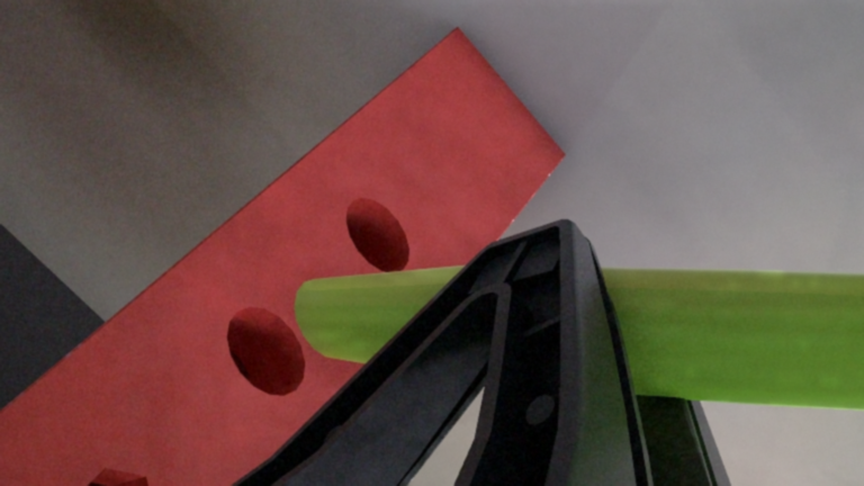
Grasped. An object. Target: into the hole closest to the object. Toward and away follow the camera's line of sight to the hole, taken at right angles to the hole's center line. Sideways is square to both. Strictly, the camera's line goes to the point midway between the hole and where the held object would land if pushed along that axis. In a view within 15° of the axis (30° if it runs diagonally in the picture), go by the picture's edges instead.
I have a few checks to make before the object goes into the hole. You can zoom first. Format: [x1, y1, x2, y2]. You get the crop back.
[130, 166, 450, 486]
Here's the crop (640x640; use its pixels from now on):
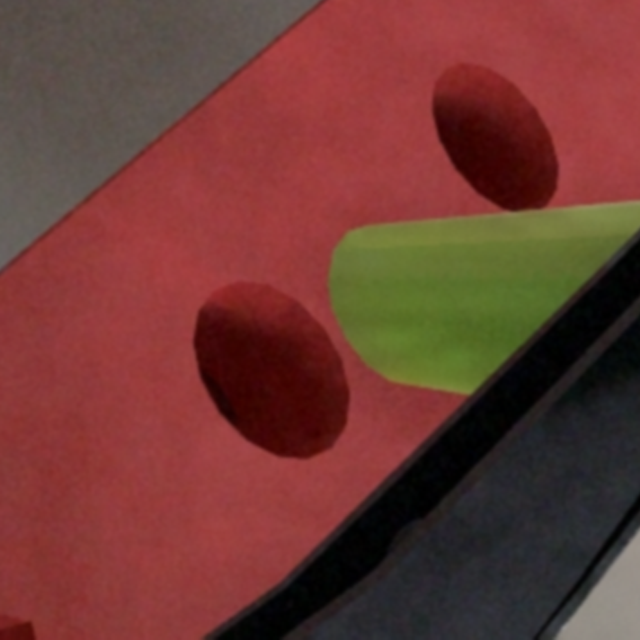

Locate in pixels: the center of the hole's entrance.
[273, 369]

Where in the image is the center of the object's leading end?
[374, 305]

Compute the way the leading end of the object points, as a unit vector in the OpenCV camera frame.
[-0.60, 0.06, 0.80]

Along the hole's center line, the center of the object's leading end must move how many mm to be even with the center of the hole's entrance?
26.4 mm

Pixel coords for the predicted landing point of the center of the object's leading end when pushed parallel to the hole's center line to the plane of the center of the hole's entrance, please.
[273, 362]

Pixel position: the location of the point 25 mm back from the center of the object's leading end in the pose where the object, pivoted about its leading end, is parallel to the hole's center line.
[502, 231]

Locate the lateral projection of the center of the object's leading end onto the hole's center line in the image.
[374, 312]

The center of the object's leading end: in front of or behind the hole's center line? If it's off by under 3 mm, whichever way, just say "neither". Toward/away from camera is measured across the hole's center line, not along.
neither

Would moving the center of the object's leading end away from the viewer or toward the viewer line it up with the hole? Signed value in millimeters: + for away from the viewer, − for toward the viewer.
-0.3

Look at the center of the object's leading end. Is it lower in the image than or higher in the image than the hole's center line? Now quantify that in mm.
higher, 0.6 mm

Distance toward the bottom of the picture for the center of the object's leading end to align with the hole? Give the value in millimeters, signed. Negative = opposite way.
0.6
